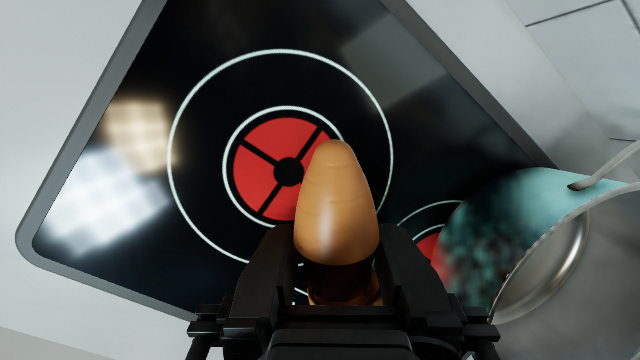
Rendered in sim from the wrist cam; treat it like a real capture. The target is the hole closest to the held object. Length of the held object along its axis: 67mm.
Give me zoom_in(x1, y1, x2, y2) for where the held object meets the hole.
zoom_in(170, 60, 470, 360)
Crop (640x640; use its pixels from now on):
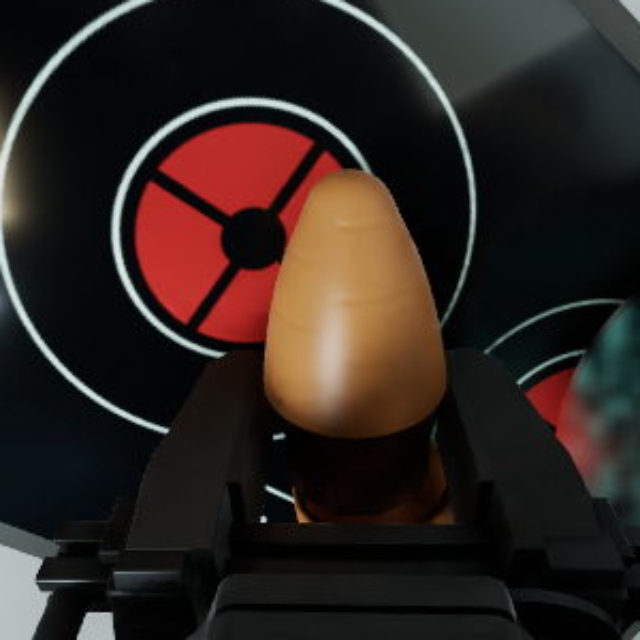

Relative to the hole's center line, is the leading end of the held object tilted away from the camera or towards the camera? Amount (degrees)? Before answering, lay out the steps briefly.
If it were straight, the held object would be seen about 51° from end-on
It's seen about 47° from end-on
Its tail end leans 51 - 47 = 4° towards the camera, so its leading end points away from the camera
=> away, 4°

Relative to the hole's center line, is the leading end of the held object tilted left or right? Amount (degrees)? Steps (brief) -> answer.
Leading end at (357, 459)
50 mm back along its center line: (351, 255)
If it were straight, that would be at (321, 252)
The difference has a component of 29.3 px right
At about 5.13 px/mm, that's 29.3 / 5.13 = 5.7 mm
Its tail end leans asin(5.7 / 50) = 7° that way, so its leading end points left
=> left, 7°

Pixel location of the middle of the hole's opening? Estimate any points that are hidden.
(372, 474)

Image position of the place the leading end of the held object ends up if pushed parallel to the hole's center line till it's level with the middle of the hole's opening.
(360, 476)
